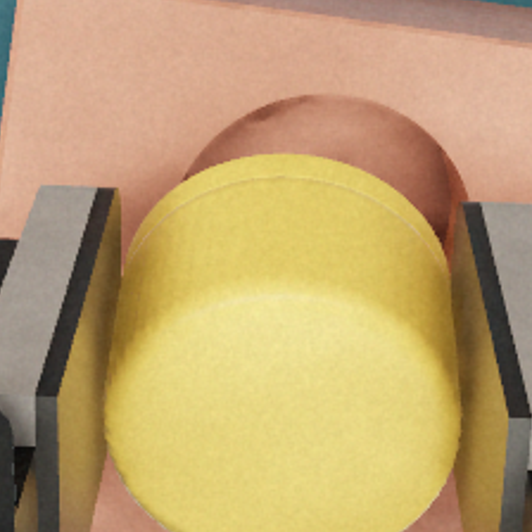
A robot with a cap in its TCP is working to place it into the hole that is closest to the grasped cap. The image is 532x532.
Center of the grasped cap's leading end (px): (285, 296)
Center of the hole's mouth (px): (320, 244)
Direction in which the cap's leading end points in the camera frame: [0.05, -0.43, 0.90]
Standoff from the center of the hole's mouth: 15.6 mm
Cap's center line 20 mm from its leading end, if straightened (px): (311, 383)
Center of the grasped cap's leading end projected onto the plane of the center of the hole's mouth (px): (269, 241)
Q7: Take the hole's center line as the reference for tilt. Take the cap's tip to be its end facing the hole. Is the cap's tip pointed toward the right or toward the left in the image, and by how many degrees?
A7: Toward the right, 11°
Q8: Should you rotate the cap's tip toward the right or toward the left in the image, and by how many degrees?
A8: Toward the left, 11°
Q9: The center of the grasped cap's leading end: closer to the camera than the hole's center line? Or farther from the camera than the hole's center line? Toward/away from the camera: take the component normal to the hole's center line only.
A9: Closer
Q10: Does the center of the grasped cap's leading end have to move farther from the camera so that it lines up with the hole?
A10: Yes
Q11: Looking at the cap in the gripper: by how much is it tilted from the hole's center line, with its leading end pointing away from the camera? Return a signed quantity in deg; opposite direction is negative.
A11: -12
